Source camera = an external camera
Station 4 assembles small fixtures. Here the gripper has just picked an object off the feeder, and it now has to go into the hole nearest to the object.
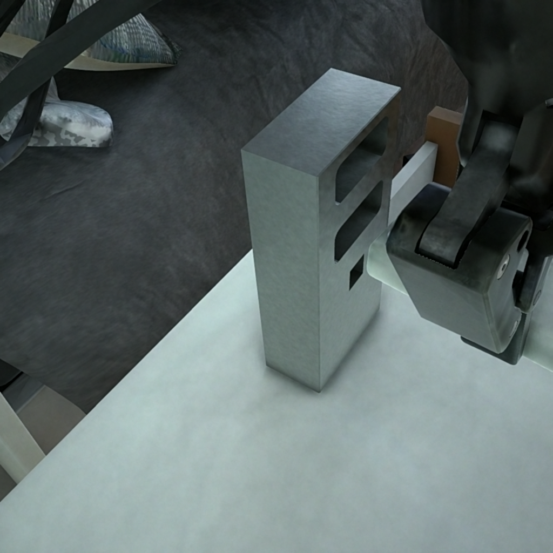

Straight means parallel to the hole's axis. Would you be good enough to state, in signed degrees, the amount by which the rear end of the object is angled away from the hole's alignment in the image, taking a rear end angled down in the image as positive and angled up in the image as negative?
+5°
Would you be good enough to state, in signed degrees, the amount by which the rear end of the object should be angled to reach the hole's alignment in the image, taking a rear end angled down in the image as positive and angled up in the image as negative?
-5°
